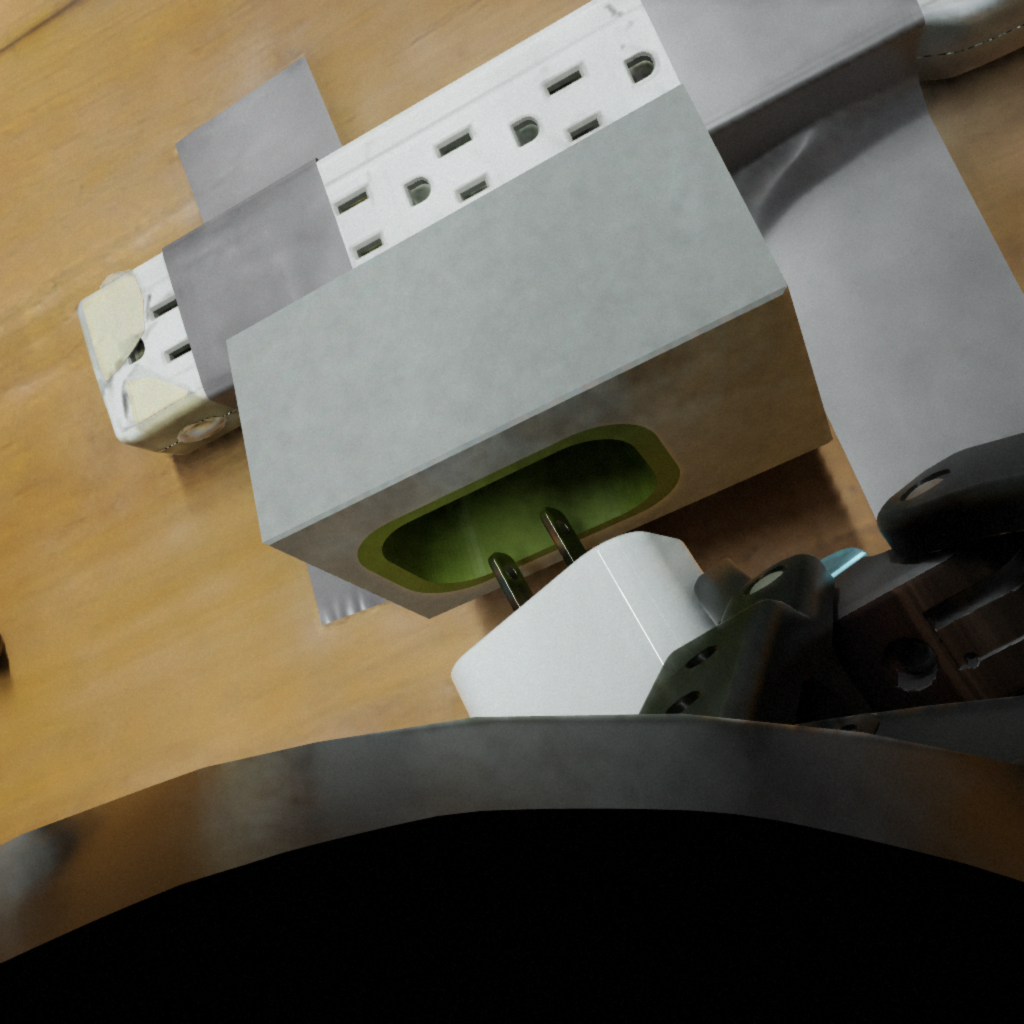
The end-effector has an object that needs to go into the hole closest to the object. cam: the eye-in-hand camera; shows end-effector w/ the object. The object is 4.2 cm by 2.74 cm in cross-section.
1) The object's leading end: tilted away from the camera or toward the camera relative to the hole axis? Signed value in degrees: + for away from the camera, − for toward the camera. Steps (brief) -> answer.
If it were straight, the object would be seen about 66° from end-on
It's seen about 65° from end-on
Its back end leans 66 - 65 = 1° toward the camera, so its leading end points away from the camera
=> +1

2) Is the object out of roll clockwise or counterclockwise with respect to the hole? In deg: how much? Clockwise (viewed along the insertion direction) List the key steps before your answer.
Across its leading end, its midline runs from [494, 557] to [551, 507]
Matched to the hole, that would run from [489, 555] to [556, 509]
So it's rolled about 15° counterclockwise
=> Counterclockwise, 15°

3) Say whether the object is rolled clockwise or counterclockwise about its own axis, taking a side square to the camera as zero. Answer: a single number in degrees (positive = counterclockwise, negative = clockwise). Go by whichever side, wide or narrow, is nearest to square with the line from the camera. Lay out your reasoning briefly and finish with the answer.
Across its leading end, its midline runs from [494, 557] to [551, 507]
Square to the camera, that would run from [486, 552] to [559, 512]
So it's rolled about 27° counterclockwise
=> +27

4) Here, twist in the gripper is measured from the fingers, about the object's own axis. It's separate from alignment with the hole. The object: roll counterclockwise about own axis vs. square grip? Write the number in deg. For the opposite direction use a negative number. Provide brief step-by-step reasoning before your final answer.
Across its leading end, its midline runs from [494, 557] to [551, 507]
Square in the fingers, that would run from [488, 555] to [557, 509]
So it's rolled about 17° counterclockwise
=> +17

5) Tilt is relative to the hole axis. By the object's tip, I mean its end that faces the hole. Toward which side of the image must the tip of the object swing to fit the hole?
Right

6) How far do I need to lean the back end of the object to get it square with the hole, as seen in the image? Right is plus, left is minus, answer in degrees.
-11°

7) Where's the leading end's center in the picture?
[522, 532]

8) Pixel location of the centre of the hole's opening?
[522, 518]

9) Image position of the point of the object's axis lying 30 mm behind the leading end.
[607, 683]

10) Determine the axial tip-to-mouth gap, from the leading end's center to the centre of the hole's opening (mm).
2.7 mm

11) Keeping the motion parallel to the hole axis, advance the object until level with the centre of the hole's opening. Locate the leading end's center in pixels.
[518, 518]
